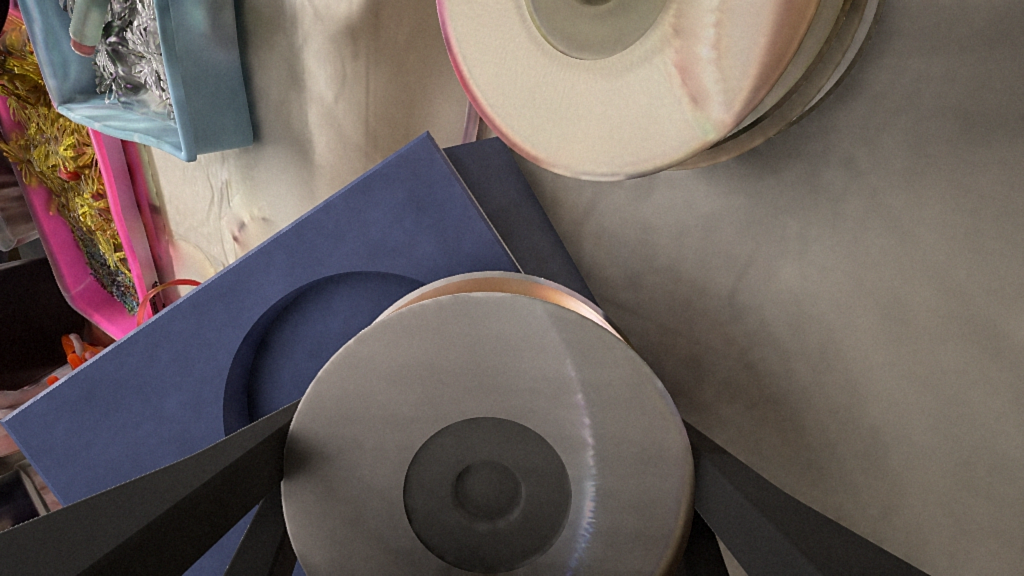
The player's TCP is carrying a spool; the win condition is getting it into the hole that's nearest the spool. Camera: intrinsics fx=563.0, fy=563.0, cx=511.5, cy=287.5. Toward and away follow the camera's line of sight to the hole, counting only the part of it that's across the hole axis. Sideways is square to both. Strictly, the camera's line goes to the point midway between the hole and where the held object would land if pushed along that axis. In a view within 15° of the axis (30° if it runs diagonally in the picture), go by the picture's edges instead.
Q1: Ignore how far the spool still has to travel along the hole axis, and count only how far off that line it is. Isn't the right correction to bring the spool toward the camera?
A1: No
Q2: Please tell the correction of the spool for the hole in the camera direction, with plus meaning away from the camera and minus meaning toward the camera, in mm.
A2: +15 mm
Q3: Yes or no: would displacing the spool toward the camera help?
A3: No
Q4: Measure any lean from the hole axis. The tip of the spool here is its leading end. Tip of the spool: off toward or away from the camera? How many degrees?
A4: Toward, 5°
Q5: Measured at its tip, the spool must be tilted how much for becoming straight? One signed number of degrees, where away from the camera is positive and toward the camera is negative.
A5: +5°
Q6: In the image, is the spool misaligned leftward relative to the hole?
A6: No
